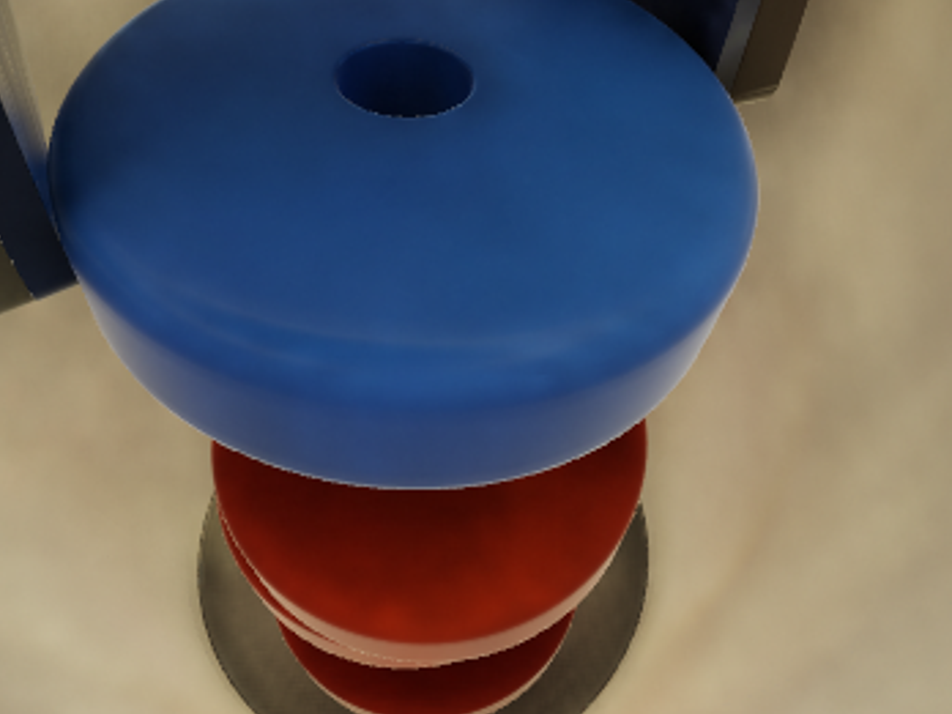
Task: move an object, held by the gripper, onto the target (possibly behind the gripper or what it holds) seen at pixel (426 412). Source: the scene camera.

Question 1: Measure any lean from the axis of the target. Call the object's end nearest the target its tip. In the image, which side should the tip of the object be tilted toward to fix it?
Right
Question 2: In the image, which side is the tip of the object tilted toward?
Left
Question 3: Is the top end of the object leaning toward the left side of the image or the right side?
Right side
